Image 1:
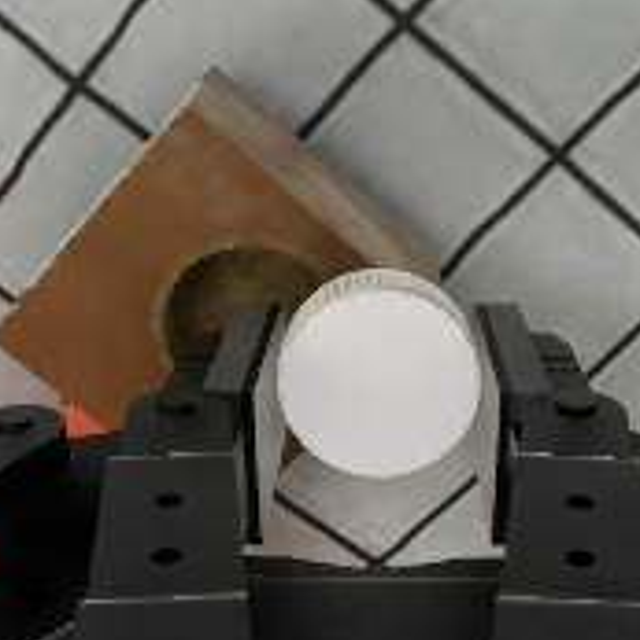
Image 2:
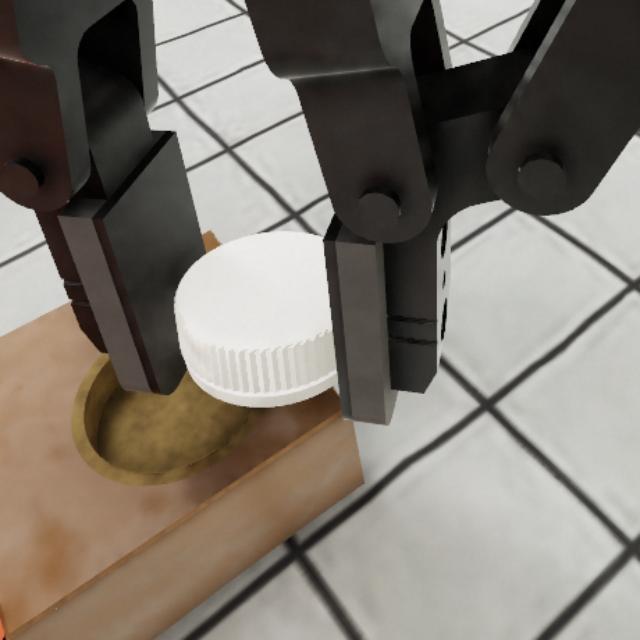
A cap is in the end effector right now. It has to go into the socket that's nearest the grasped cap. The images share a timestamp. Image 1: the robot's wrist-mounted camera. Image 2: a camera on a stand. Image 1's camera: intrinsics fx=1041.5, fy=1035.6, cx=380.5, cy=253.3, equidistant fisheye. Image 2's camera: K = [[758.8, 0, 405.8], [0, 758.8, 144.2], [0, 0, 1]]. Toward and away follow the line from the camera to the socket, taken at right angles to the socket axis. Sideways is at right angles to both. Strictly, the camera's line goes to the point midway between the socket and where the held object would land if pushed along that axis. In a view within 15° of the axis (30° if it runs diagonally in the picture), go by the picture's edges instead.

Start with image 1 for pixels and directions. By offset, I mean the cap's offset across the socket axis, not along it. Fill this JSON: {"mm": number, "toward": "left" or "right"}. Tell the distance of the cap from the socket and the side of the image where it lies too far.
{"mm": 20.5, "toward": "right"}
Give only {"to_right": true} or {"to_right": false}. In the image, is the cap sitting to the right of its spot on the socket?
{"to_right": true}
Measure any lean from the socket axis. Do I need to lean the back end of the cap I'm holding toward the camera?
No.
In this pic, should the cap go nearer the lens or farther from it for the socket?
Farther
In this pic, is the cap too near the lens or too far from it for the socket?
Too near
